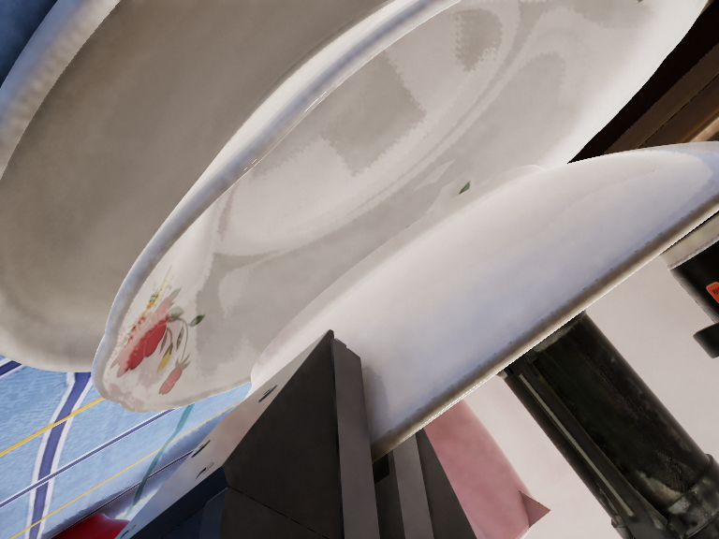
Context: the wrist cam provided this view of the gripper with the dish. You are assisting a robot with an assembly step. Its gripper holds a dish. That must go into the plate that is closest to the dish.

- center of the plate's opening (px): [425, 210]
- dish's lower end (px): [399, 281]
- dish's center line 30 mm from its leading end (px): [467, 372]
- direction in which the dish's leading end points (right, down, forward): [-0.57, -0.79, 0.22]
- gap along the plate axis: 9.6 mm
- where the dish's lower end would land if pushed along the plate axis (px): [378, 253]
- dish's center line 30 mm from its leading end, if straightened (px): [466, 372]
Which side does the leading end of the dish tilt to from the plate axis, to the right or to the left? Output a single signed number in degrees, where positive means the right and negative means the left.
0
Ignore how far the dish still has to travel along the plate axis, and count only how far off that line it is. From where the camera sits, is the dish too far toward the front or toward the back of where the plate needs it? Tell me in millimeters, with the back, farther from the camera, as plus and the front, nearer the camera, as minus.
+7.5 mm
